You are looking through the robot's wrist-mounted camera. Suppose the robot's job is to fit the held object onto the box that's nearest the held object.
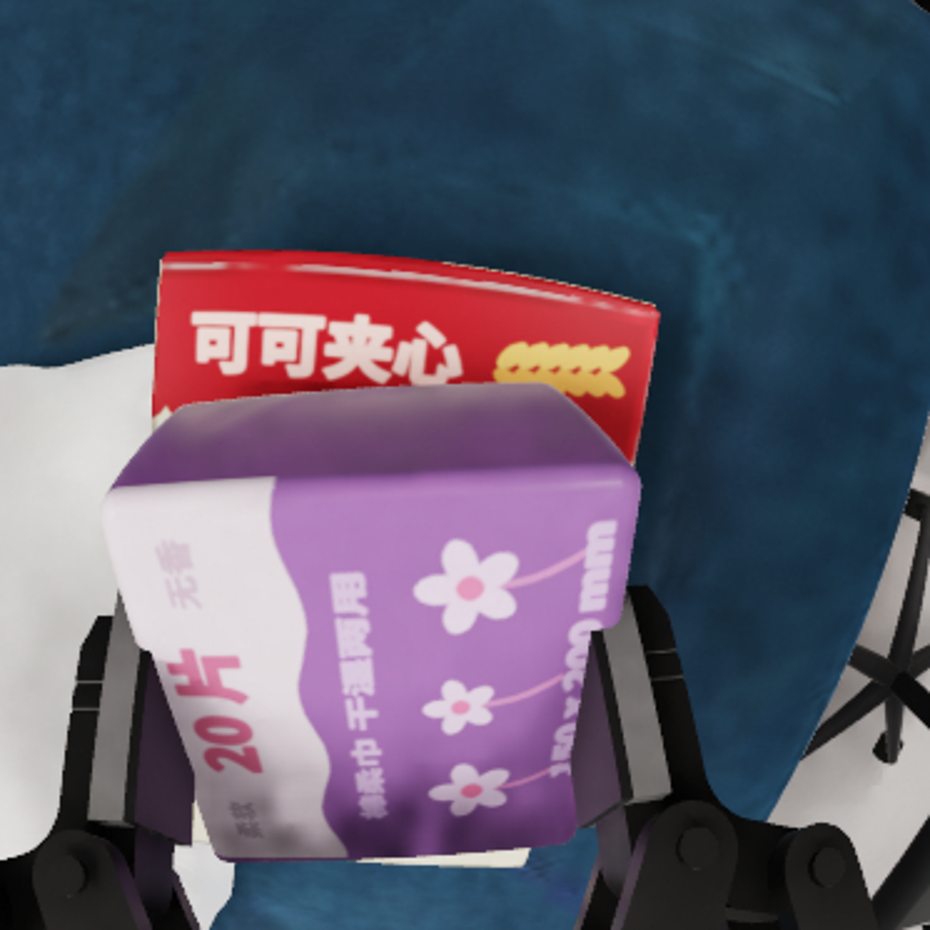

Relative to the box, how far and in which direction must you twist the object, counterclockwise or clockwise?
Twist it 9° clockwise.

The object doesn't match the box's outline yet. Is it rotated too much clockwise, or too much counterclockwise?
It's rotated too much counterclockwise.

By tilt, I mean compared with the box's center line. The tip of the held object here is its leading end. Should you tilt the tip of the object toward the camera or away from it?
away

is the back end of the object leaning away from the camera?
yes

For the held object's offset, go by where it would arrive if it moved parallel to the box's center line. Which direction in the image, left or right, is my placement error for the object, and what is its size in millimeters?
Left, 1.6 mm

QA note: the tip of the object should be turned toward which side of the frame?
Right

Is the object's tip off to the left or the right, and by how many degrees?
The left, 2°

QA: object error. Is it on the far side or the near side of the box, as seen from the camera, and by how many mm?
Near side, 15.5 mm

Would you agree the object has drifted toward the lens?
Yes
